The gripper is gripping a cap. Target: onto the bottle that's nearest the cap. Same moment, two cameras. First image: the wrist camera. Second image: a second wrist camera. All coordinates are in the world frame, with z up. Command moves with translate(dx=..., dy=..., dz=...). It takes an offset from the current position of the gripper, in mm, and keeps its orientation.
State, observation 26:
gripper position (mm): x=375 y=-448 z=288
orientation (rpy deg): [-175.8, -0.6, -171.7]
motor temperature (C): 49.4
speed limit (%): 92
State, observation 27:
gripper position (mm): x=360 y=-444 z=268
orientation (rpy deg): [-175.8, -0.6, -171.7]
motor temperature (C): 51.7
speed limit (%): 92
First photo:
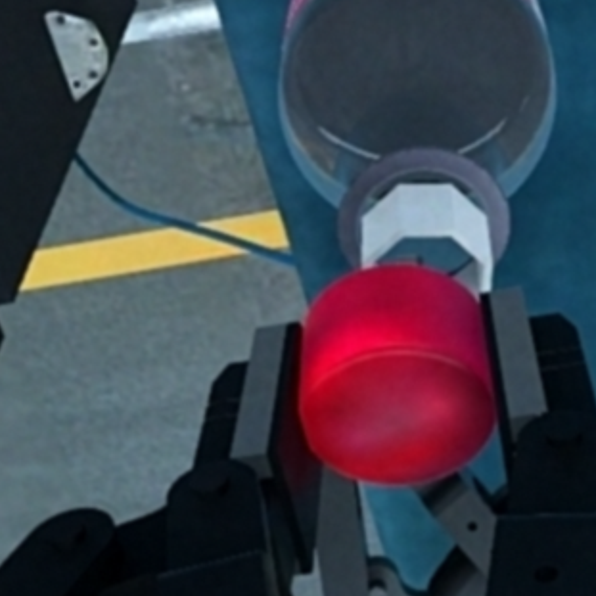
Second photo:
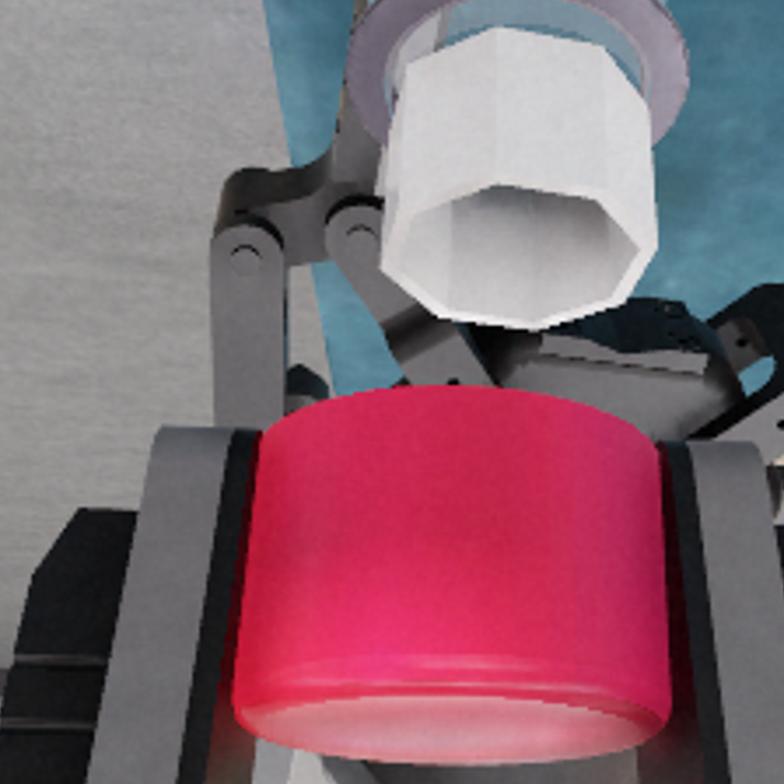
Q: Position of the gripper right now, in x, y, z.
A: x=360 y=-444 z=268

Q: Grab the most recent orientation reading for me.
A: [-175.8, -0.6, -171.7]

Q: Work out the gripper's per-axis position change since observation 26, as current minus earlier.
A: x=-15 y=4 z=-20
